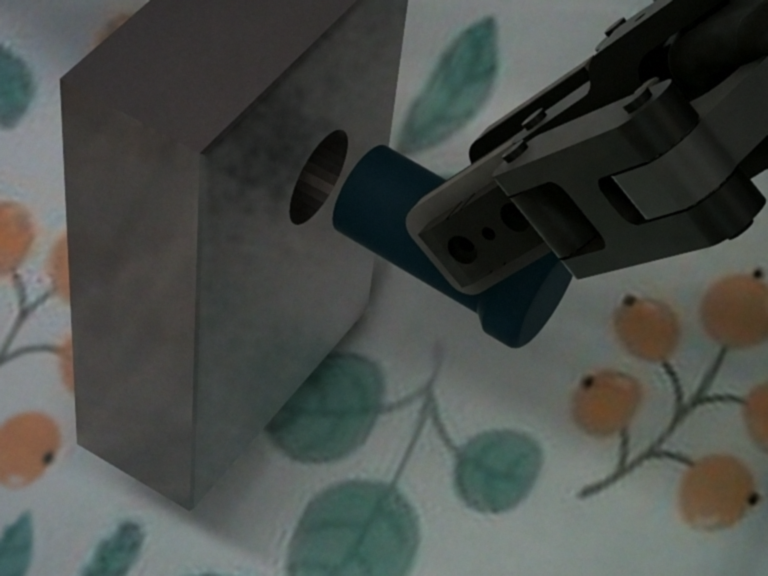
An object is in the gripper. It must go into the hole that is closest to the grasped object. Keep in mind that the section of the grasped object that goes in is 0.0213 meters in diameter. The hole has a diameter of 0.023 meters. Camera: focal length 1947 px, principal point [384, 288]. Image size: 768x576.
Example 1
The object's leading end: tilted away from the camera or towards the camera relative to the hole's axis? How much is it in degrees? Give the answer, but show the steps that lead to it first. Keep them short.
Leading end at [360, 187]
30 mm back along its center line: [475, 254]
If it were straight, that would be at [478, 249]
The difference has a component of 0.4 px towards the camera
At about 1.21 px/mm, that's 0.4 / 1.21 = 0.3 mm
Its rear end leans asin(0.3 / 30) = 1° that way, so its leading end points away from the camera
So: 1 degree away

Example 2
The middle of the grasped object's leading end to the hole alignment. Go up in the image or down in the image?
Down

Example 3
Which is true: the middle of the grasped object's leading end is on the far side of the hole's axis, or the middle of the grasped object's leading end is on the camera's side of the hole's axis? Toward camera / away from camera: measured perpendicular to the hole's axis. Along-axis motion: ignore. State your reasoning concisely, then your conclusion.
Leading end at [360, 187], hole at [319, 177]
Gap along the axis ≈ 8.9 mm
Pushed straight in, it lands at [325, 169]
Its miss has a component of 2.4 px away from the camera
Scale that way ≈ 1.57 px/mm
Offset = 2.4 / 1.57 = 1.5 mm
So: Far side

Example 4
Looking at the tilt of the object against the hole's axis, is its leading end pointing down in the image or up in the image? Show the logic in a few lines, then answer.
Leading end at [360, 187]
30 mm back along its center line: [475, 254]
If it were straight, that would be at [478, 249]
The difference has a component of 5.8 px down in the image
At about 4.71 px/mm, that's 5.8 / 4.71 = 1.2 mm
Its rear end leans asin(1.2 / 30) = 2° that way, so its leading end points up in the image
So: Up

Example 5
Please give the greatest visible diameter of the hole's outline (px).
106

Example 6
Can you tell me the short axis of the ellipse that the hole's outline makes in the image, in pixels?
36

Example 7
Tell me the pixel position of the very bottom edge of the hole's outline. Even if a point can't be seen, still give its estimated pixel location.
[294, 224]

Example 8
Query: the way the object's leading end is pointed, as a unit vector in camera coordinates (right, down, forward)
[-0.82, -0.49, 0.30]

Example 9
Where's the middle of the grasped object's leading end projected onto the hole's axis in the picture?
[353, 195]

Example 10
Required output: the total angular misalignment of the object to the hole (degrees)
2
